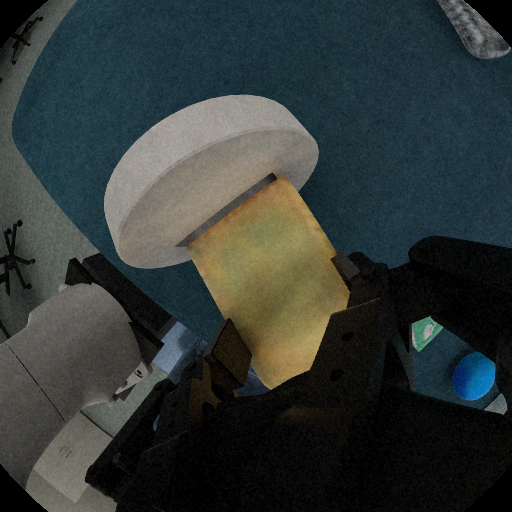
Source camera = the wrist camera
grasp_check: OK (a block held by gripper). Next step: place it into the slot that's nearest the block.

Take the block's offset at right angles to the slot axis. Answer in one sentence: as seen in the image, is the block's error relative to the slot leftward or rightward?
Its error is rightward.
